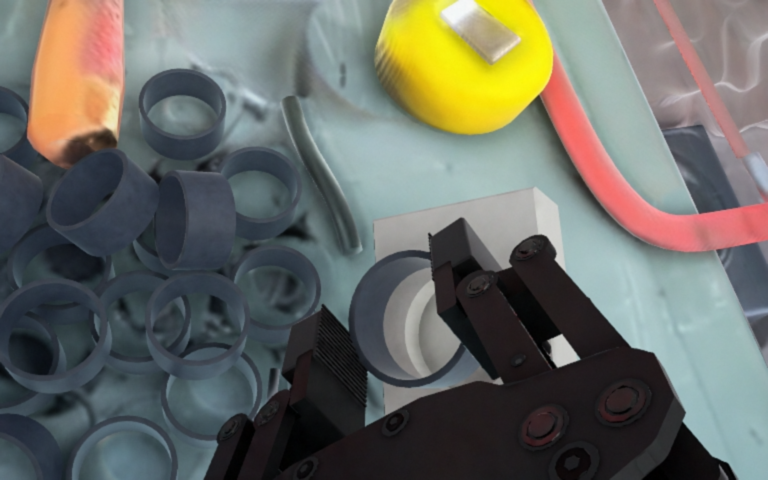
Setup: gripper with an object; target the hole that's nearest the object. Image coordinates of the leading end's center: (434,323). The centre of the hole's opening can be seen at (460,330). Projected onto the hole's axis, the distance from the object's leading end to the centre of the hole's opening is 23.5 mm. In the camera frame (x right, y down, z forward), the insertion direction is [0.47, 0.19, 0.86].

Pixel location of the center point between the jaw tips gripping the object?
(395,291)
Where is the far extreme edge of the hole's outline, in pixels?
(406,318)
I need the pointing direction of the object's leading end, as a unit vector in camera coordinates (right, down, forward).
[0.45, 0.18, 0.87]
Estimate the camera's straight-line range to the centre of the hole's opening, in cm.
19.8 cm
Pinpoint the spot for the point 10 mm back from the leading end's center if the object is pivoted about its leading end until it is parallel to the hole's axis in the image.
(415,319)
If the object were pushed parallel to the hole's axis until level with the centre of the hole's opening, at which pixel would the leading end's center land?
(471,331)
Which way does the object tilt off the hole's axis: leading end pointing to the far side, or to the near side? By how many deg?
1.3° to the far side
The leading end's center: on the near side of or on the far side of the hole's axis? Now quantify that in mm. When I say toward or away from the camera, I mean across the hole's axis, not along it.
3.1 mm to the near side
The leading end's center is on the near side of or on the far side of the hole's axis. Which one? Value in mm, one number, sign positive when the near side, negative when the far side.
3.1
